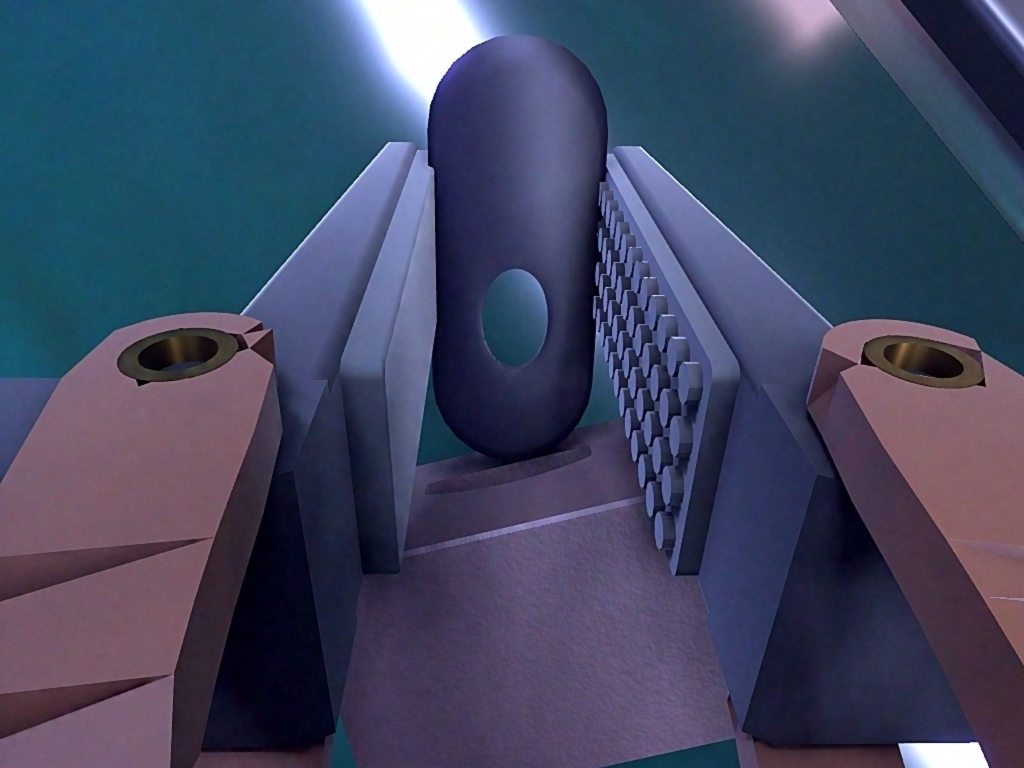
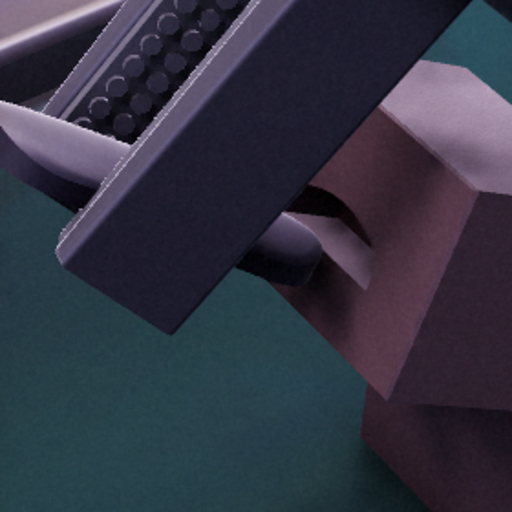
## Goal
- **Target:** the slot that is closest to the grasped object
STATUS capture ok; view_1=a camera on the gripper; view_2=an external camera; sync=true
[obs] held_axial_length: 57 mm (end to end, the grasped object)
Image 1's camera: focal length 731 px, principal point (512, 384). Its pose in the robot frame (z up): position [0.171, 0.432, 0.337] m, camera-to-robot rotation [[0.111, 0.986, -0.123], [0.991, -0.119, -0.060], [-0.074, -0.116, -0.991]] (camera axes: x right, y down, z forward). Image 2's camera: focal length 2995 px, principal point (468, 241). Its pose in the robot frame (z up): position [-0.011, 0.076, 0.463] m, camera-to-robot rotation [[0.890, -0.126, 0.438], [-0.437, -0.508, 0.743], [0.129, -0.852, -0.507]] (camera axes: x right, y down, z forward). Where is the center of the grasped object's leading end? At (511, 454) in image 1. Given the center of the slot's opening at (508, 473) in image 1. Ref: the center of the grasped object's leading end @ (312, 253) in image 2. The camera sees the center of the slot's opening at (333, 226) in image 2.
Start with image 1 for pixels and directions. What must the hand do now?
Tilt the grasped object's back end 14° to the left and 9° away from the viewer, pivoting on its leading end. Move the grasped object 1 mm to the left and 5 mm toward the viewer. Then slide it straight in.
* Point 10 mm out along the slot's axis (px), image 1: (491, 407)
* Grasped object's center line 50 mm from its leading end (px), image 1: (517, 95)
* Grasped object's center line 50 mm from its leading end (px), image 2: (24, 140)
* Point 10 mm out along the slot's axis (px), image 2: (281, 220)
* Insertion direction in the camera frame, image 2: [0.75, 0.09, 0.66]
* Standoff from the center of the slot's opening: 1 mm
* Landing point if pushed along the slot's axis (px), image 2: (318, 254)
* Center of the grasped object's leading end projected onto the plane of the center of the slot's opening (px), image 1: (513, 461)
